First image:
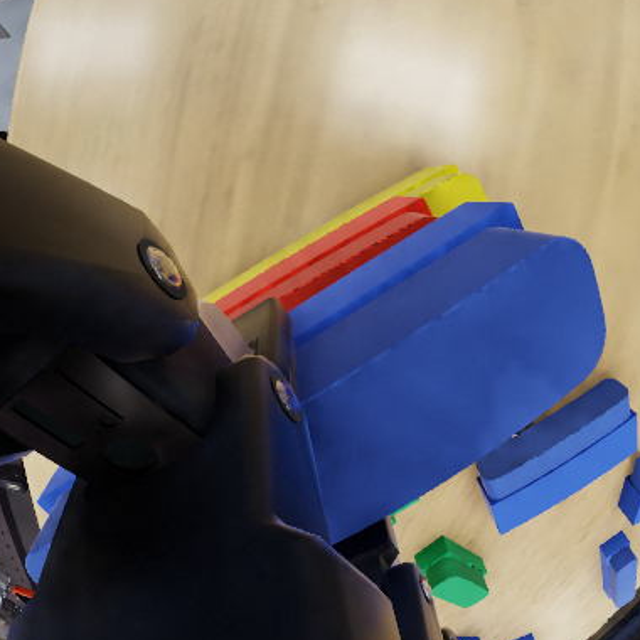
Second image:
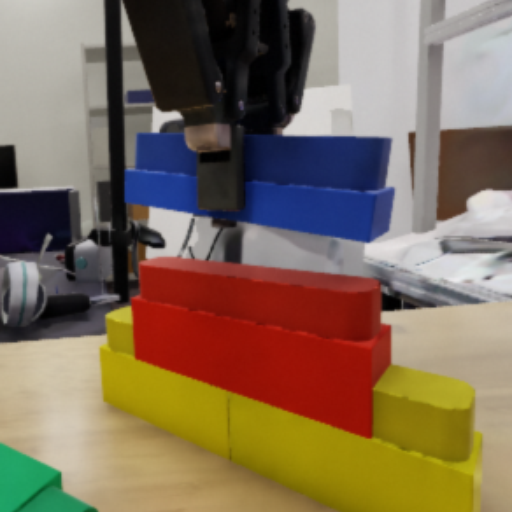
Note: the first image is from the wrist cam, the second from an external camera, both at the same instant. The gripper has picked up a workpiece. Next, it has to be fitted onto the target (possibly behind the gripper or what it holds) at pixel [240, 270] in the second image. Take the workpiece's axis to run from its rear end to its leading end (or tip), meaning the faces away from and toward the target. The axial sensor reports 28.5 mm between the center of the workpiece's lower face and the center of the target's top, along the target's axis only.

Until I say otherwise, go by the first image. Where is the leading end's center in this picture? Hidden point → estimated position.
(280, 391)

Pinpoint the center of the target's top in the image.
(286, 346)

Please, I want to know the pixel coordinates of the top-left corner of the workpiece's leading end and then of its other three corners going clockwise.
(60, 461), (467, 200), (512, 307), (132, 532)

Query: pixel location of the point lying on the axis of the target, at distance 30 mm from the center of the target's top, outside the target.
(283, 393)

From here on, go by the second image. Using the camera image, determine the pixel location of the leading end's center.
(237, 214)

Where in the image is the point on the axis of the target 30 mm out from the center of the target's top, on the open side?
(238, 211)

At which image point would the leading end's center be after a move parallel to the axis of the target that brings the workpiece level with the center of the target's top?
(239, 270)

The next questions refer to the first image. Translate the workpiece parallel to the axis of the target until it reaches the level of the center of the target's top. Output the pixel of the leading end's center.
(283, 347)

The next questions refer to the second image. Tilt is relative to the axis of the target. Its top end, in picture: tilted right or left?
right

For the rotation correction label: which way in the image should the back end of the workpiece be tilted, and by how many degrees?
Left, 6.0°

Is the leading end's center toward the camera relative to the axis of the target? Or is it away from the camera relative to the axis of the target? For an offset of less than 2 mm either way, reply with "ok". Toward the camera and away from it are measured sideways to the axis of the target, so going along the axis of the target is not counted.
ok

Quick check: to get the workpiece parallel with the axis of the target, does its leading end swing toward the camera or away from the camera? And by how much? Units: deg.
toward, 4.2 degrees

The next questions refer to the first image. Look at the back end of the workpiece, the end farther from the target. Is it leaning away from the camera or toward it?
Toward it
